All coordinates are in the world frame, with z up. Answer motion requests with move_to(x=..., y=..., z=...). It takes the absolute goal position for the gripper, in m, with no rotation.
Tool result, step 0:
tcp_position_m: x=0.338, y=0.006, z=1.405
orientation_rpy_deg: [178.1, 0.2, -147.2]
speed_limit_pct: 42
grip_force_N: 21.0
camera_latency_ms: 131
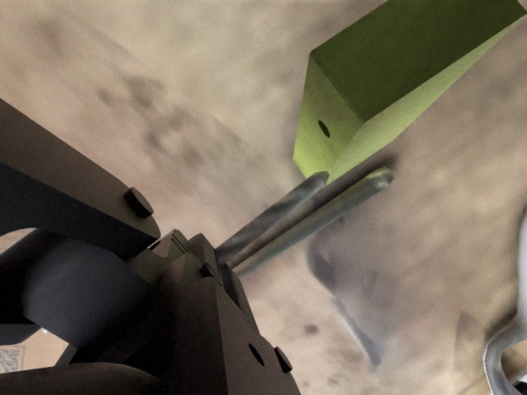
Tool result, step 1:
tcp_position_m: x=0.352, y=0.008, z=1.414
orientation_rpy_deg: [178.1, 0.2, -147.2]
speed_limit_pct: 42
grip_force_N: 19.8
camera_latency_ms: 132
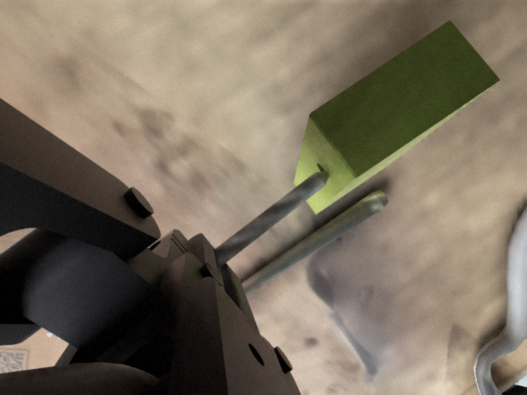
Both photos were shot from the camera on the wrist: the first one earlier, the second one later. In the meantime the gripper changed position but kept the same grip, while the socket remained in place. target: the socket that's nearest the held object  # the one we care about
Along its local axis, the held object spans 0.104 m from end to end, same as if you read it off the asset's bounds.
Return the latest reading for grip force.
19.8 N
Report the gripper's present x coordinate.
0.352 m
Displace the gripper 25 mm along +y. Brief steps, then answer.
Now at x=0.352, y=0.008, z=1.414
Move by x=0.000, y=0.025, z=0.000
x: 0.352 + 0.000 = 0.352
y: 0.008 + 0.025 = 0.033
z: 1.414 + 0.000 = 1.414
Final answer: move_to(x=0.352, y=0.033, z=1.414)
